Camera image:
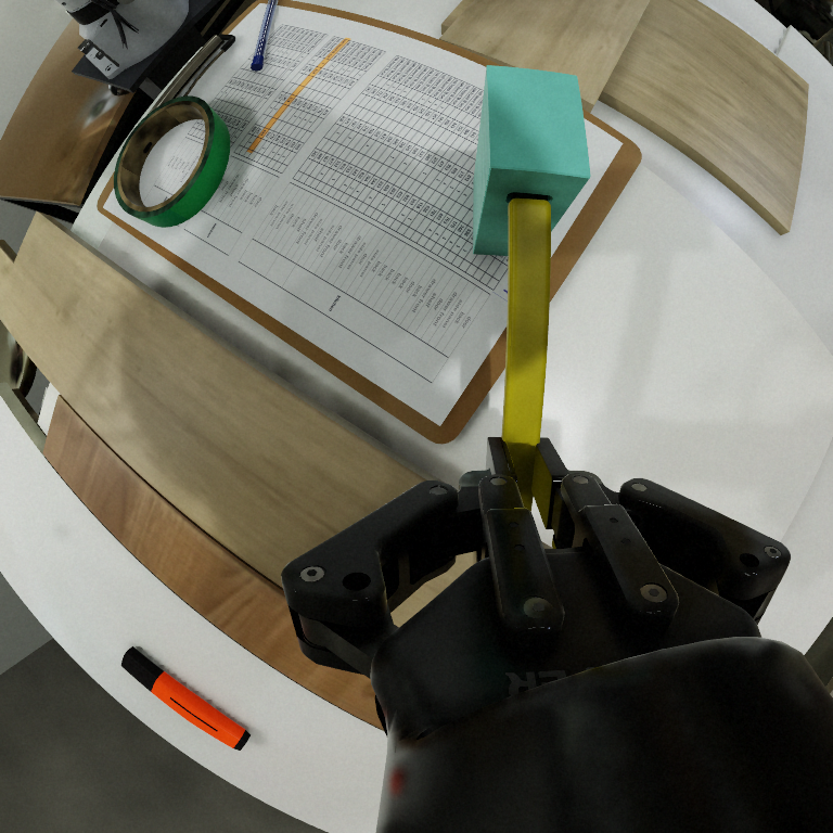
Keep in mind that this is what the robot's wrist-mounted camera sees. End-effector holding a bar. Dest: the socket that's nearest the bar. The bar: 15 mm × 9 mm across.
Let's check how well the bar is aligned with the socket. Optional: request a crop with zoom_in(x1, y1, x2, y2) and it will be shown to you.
zoom_in(430, 170, 610, 350)
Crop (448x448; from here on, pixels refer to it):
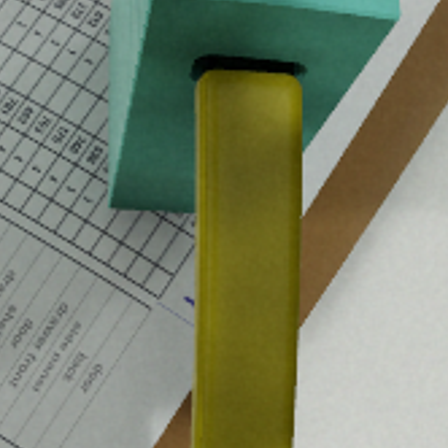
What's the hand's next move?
Swing the bar's back end 14.1° nearer to the camera, pivoting on its leading end. Shift the bar 2.2 mm further from the camera. Then guide it straight in.
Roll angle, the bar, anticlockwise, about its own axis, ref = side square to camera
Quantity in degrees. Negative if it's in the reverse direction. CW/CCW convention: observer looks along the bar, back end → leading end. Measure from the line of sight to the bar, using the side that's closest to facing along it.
-10.4
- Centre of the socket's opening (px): [247, 72]
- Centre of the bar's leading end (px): [248, 73]
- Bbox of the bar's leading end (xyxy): [197, 66, 299, 81]
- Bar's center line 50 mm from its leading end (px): [243, 408]
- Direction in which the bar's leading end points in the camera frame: [-0.01, -0.94, -0.34]
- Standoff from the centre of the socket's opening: 1.2 mm
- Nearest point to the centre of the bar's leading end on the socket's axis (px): [248, 79]
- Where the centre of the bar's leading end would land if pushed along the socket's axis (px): [247, 66]
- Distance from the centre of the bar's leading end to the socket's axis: 2.2 mm
